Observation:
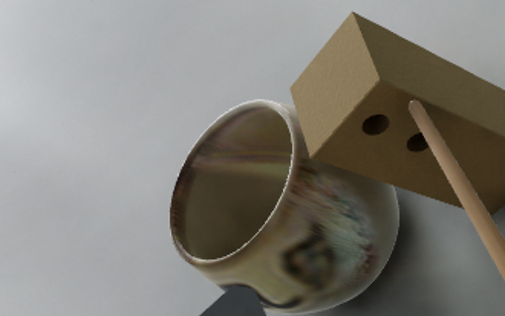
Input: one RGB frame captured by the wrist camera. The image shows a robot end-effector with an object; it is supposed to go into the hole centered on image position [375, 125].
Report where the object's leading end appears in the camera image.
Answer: (412, 103)
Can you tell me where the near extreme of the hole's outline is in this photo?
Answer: (371, 115)
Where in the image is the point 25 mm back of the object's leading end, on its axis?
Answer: (444, 157)
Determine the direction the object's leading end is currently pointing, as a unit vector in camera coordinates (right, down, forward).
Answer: [-0.37, -0.65, 0.67]
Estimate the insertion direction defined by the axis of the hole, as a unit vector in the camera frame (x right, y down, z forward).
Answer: [-0.32, -0.74, 0.59]
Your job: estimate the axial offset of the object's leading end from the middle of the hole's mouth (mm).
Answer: 2.1
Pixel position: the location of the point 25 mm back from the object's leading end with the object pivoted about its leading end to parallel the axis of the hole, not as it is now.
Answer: (440, 166)
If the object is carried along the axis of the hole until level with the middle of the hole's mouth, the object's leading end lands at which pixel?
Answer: (410, 98)
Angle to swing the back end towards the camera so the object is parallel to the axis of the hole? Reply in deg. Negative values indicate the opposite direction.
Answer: -6
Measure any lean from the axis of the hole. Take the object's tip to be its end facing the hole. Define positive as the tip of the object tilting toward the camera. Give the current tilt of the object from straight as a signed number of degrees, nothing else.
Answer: -6
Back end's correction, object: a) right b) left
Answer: b
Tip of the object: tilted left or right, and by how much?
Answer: Left by 4°
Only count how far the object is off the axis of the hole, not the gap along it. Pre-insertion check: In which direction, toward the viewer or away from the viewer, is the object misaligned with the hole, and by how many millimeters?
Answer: Toward the viewer, 4.9 mm
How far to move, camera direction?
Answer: 4.9 mm away from the camera.
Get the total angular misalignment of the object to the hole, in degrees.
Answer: 8
